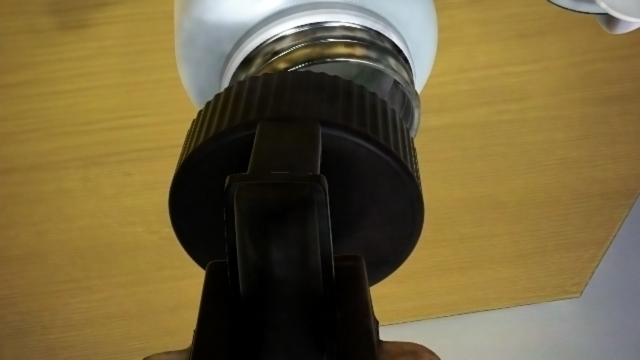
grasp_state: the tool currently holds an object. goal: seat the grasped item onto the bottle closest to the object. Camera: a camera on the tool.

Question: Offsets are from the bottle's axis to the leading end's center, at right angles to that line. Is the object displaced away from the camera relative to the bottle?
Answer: No
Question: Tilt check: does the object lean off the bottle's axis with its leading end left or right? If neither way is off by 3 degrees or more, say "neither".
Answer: Right
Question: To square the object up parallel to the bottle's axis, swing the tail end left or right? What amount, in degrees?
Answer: Right, 9 degrees
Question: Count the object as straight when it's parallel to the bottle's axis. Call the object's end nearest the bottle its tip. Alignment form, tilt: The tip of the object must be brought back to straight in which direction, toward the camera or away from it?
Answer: The tip must be brought back 9° toward the camera.
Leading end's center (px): x=300, y=168
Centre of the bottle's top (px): x=328, y=133
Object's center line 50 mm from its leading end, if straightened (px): x=326, y=321
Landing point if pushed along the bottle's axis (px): x=294, y=135
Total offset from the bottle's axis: 10.5 mm
